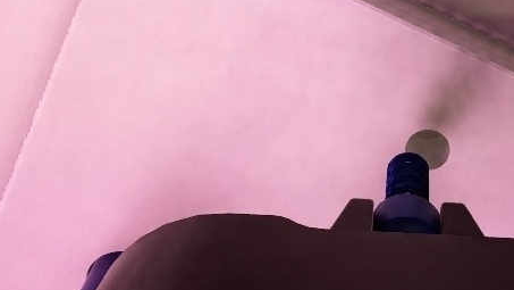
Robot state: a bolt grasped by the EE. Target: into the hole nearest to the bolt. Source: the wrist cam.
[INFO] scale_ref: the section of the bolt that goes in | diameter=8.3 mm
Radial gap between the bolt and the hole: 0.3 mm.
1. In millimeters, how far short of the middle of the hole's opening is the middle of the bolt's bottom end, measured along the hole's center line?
8.5 mm
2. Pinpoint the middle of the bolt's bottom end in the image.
(408, 169)
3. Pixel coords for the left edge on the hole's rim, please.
(405, 149)
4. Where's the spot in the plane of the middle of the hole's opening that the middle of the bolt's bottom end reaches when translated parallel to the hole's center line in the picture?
(408, 149)
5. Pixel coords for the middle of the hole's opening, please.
(427, 150)
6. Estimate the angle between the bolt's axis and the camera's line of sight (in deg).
28 degrees
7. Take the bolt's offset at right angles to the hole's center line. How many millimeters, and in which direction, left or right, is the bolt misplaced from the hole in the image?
3.9 mm, left
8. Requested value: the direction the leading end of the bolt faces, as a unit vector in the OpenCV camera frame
[0.02, -0.38, 0.93]
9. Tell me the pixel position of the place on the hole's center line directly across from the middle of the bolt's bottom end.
(427, 170)
